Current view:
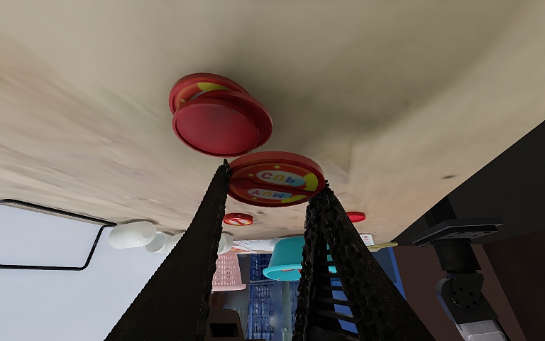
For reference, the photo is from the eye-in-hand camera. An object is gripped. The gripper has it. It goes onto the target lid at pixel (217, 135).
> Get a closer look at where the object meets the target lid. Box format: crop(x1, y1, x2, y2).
crop(150, 10, 480, 340)
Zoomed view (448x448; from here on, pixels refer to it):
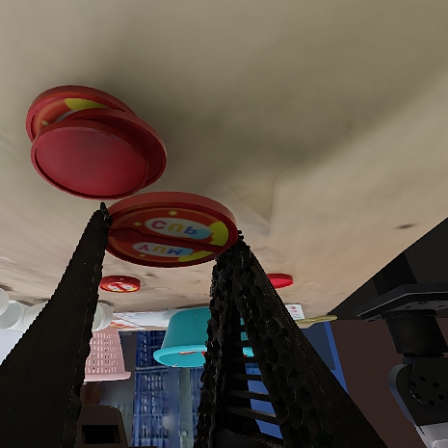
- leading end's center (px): (167, 232)
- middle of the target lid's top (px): (91, 170)
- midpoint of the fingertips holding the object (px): (170, 230)
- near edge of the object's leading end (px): (183, 192)
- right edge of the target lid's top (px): (148, 177)
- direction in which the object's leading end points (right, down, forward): [0.00, -0.85, 0.53]
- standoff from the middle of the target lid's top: 32 mm
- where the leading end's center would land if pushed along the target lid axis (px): (168, 163)
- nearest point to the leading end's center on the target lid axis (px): (79, 237)
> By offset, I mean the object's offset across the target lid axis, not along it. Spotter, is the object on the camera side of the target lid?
Yes
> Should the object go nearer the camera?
No
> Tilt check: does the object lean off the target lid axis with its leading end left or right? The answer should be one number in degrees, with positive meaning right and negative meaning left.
0
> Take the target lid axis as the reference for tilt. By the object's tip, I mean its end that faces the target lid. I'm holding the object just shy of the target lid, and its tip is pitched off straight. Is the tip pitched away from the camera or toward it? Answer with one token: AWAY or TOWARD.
AWAY
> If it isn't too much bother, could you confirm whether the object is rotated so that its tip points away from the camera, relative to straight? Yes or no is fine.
Yes
